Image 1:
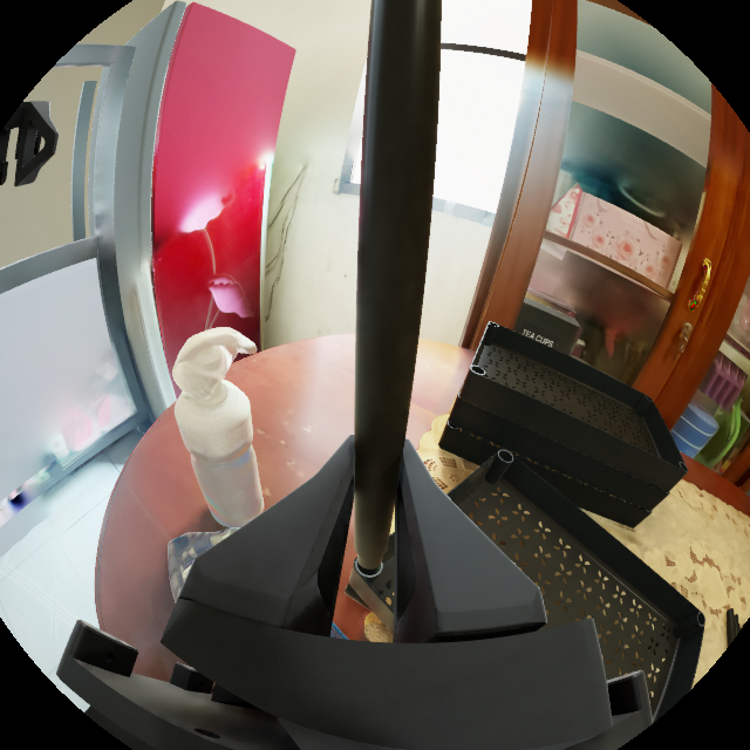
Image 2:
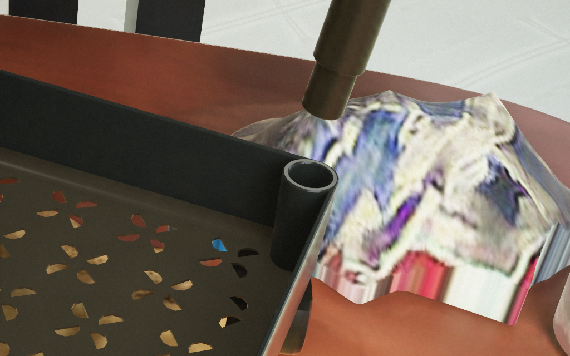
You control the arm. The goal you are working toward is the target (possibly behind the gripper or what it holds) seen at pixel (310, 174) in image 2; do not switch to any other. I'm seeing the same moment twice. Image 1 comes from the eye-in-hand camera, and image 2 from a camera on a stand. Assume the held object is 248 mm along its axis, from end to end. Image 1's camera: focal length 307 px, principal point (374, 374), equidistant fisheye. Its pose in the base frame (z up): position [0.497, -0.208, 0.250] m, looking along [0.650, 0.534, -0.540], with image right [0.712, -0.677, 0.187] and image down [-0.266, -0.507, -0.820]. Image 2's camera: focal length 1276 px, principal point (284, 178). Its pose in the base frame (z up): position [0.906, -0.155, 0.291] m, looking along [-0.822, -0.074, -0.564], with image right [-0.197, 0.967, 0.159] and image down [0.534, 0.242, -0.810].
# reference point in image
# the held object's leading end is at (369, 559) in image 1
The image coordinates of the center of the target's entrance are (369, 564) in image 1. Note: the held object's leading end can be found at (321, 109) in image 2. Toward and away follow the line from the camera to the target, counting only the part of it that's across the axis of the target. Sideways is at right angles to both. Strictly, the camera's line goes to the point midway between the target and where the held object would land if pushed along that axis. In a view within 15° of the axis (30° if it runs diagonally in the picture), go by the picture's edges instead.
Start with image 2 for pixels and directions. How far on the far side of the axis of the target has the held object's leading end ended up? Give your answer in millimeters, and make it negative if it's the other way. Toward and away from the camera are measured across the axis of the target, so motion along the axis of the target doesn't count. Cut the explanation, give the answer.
5.6

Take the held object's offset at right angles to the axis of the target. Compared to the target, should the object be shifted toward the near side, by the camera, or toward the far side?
Toward the near side, 5.6 mm.

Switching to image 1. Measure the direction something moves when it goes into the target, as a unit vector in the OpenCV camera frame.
[-0.19, 0.82, 0.54]

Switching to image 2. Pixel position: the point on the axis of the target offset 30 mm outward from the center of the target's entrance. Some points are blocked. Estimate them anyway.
(327, 94)

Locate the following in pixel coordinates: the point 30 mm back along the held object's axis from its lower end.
(352, 25)

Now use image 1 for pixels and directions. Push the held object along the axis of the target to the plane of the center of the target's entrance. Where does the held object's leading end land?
(363, 571)

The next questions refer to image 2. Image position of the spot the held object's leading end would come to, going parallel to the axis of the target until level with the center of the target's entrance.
(310, 164)

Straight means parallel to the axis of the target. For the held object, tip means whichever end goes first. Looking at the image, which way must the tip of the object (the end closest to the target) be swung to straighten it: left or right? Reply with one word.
right

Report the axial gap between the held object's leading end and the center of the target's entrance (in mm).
21.1 mm

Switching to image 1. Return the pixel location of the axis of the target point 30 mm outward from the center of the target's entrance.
(378, 546)

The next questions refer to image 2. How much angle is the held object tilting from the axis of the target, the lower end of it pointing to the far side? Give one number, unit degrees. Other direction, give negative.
-4

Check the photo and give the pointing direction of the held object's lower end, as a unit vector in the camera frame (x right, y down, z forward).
[-0.29, 0.81, 0.50]
